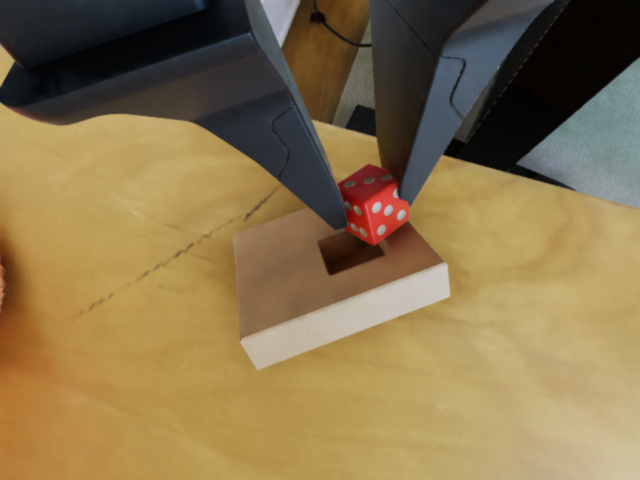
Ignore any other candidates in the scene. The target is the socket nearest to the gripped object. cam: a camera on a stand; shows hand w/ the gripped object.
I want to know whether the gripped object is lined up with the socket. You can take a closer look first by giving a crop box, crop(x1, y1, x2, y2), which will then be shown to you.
crop(240, 110, 480, 350)
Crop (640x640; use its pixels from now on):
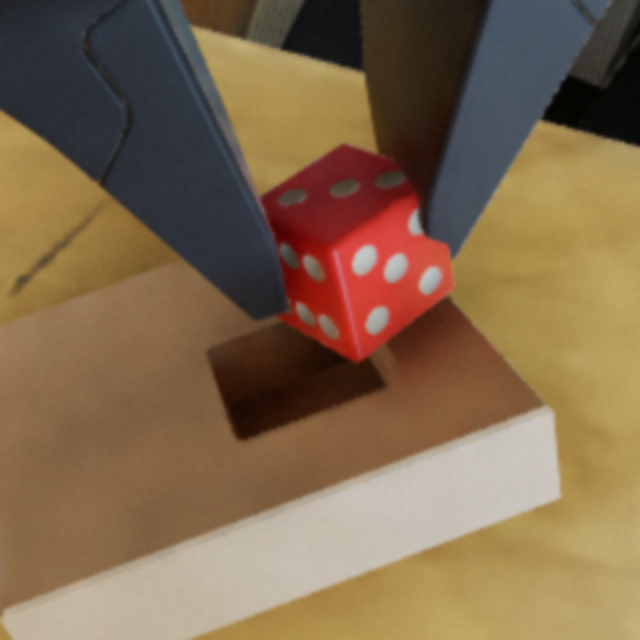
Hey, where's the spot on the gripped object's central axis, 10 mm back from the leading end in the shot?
[346, 227]
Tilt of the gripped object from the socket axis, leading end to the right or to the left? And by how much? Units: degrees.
0.4 deg left
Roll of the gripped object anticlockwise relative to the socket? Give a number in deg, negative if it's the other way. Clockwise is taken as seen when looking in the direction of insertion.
23.9
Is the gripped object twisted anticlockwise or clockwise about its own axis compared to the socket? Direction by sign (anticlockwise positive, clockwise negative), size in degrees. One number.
23.9
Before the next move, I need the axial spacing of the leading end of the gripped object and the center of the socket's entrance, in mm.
2.0
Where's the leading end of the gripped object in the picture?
[362, 303]
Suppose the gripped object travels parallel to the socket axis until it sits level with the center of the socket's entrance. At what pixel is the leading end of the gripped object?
[365, 318]
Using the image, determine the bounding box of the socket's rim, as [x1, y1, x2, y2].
[200, 294, 413, 442]
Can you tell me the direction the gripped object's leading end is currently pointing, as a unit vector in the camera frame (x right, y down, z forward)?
[0.25, 0.76, 0.59]
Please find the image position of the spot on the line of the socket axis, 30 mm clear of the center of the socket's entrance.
[229, 106]
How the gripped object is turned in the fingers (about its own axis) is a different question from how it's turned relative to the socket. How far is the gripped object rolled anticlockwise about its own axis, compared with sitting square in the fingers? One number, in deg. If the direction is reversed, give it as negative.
28.8
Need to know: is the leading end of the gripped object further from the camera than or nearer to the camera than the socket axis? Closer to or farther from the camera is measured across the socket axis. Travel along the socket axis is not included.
further
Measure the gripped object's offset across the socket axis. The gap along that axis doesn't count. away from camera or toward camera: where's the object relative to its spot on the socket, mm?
away from camera, 5.4 mm
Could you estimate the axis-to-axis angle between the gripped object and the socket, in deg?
2.4
